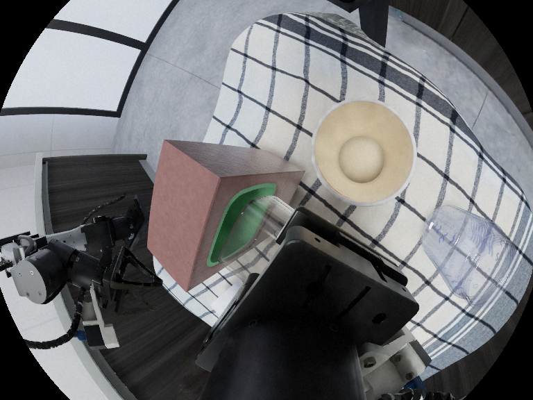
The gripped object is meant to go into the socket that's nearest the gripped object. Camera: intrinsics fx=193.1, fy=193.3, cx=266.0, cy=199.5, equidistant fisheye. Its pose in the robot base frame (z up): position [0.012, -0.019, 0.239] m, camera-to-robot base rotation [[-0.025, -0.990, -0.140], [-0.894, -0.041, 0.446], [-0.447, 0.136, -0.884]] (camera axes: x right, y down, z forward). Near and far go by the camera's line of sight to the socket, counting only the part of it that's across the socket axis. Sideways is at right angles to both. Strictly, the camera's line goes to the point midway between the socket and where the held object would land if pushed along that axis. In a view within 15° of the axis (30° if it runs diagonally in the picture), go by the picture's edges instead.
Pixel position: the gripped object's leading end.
[249, 228]
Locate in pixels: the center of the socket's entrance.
[244, 224]
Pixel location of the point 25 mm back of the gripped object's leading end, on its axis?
[272, 245]
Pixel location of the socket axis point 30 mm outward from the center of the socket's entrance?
[273, 245]
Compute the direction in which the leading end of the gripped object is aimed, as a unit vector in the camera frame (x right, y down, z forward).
[-0.79, -0.53, 0.32]
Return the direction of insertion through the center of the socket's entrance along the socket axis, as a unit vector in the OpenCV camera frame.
[-0.80, -0.51, 0.32]
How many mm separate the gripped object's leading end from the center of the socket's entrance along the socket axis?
3 mm
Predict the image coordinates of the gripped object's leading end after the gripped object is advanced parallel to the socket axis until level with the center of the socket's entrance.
[246, 226]
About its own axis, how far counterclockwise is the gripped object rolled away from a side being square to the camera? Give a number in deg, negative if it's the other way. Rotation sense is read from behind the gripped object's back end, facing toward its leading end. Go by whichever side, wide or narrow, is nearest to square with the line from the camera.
26
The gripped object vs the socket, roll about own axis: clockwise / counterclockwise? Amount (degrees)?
clockwise, 7°
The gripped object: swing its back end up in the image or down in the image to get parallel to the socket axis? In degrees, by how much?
up, 1°
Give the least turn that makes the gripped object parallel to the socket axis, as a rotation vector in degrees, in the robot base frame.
[0, 0, 1]
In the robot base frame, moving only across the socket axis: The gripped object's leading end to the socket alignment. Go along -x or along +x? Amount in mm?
+x, 3 mm
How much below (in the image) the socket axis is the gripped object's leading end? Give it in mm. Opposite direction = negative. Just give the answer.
0
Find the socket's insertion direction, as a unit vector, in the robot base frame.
[0.48, 0.88, 0.00]
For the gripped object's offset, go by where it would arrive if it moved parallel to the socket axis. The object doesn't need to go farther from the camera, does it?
No, it doesn't.
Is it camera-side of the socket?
No.
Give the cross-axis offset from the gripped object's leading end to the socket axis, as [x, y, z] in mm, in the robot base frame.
[3.3, -1.8, 6.2]
